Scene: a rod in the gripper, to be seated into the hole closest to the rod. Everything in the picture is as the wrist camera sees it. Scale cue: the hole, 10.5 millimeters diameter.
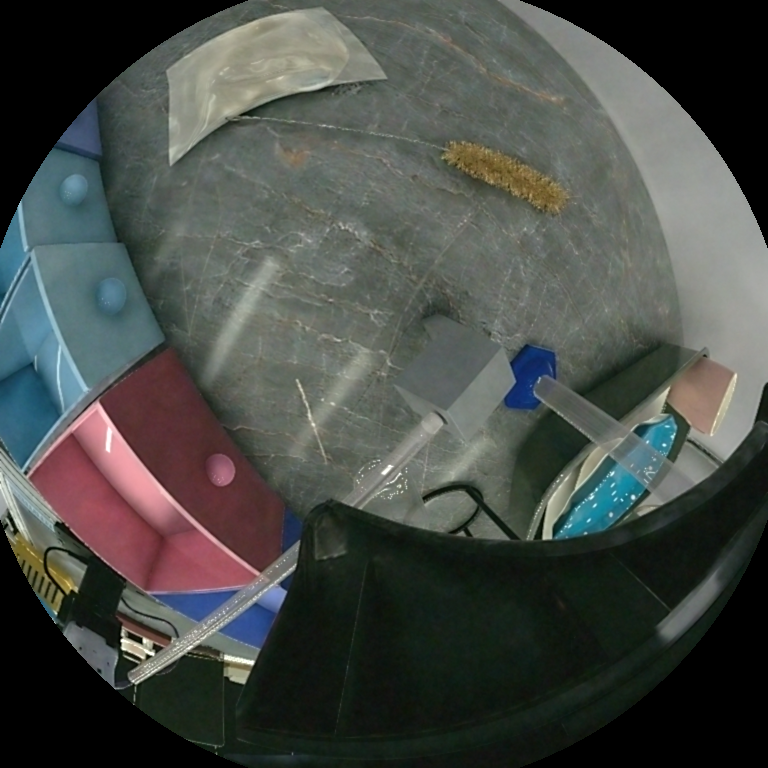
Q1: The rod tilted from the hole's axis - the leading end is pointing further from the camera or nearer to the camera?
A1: Further
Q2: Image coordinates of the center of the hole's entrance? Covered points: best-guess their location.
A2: [438, 416]
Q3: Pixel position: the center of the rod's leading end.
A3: [436, 419]
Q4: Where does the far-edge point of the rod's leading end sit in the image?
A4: [433, 421]
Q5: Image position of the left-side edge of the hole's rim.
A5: [428, 407]
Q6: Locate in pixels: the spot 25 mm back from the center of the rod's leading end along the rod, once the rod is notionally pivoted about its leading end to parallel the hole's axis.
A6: [393, 464]
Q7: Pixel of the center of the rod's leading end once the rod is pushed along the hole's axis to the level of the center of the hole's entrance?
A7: [438, 416]
